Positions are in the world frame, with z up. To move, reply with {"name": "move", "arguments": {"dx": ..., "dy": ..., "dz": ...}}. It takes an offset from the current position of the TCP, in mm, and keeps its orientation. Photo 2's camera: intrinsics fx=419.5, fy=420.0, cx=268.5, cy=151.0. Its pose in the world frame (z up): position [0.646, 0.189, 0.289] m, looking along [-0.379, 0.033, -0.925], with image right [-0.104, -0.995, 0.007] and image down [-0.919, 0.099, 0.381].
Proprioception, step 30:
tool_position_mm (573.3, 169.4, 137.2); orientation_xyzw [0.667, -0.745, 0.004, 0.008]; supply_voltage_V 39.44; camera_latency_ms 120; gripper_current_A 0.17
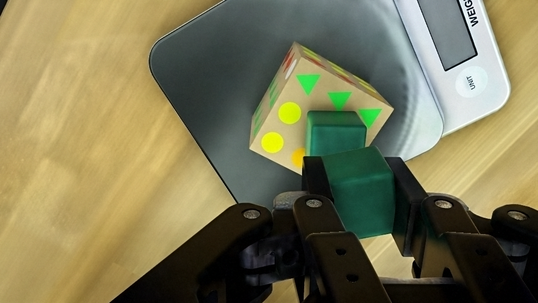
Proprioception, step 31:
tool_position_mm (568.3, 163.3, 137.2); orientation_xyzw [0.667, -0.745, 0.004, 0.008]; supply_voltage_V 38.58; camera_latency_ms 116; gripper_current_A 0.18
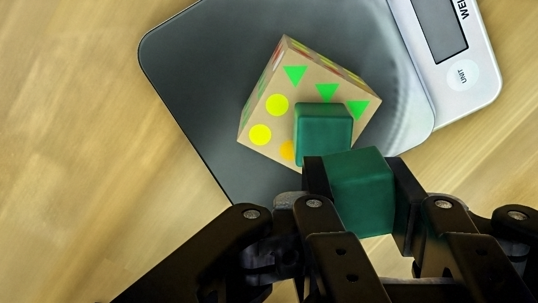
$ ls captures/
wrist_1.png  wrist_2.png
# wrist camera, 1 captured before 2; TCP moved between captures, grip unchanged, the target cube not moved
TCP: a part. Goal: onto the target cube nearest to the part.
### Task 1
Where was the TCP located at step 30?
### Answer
(573.3, 169.4, 137.2)

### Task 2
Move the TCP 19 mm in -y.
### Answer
{"name": "move", "arguments": {"dx": 0.0, "dy": -19.0, "dz": 0.0}}
